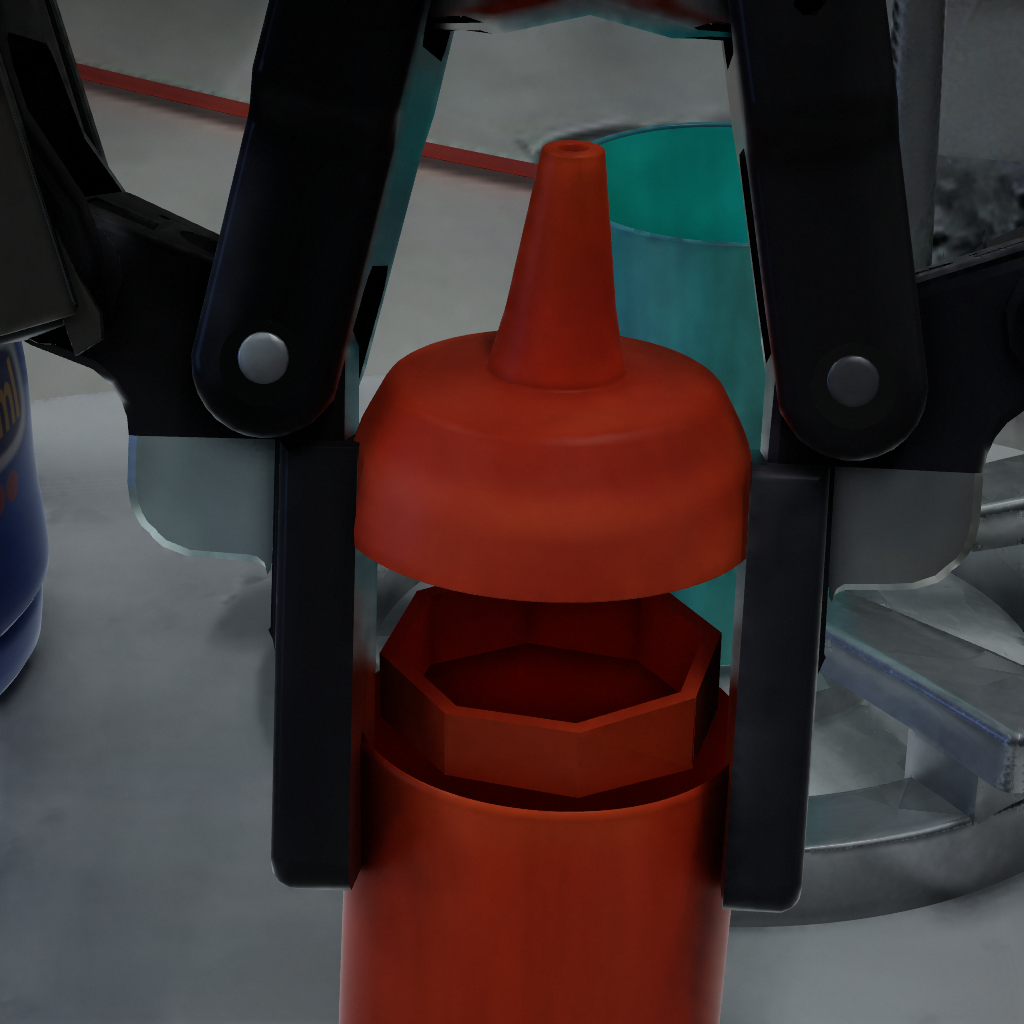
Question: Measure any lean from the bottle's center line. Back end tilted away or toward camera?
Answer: away
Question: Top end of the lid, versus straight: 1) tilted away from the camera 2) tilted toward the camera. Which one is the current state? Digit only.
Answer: 1
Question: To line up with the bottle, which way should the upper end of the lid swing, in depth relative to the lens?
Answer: Toward the lens
